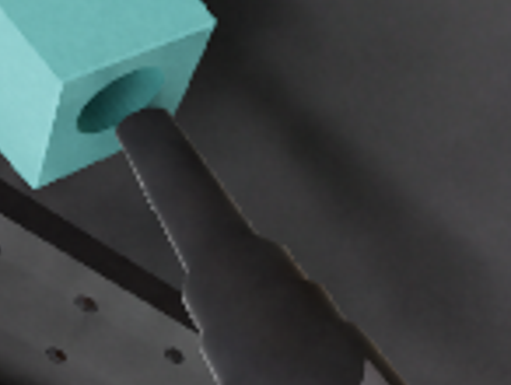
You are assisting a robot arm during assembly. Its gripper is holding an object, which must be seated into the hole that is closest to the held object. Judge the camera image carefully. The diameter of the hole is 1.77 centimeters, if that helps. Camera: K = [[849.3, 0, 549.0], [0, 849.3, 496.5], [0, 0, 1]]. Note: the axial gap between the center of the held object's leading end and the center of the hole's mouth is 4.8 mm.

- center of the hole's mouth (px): (121, 101)
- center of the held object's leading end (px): (143, 125)
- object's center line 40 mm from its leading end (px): (266, 326)
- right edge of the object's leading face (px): (170, 111)
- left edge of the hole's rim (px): (78, 131)
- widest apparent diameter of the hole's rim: 104 px
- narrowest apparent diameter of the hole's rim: 40 px
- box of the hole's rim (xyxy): [75, 66, 164, 133]
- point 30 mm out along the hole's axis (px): (240, 249)
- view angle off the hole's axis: 71 degrees
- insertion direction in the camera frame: [-0.58, -0.77, -0.26]
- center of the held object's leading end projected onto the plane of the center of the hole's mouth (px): (124, 100)
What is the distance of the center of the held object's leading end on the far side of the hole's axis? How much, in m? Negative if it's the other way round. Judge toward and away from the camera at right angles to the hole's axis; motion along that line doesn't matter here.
0.0006
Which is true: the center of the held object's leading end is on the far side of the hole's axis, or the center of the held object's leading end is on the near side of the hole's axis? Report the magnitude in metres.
far side, 0.0006 m
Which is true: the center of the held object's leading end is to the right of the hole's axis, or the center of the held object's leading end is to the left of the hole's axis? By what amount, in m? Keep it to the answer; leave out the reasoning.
right, 0.0004 m
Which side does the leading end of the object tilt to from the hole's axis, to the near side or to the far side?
far side
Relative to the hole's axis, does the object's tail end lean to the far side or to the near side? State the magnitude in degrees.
near side, 11 degrees
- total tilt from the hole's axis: 13 degrees
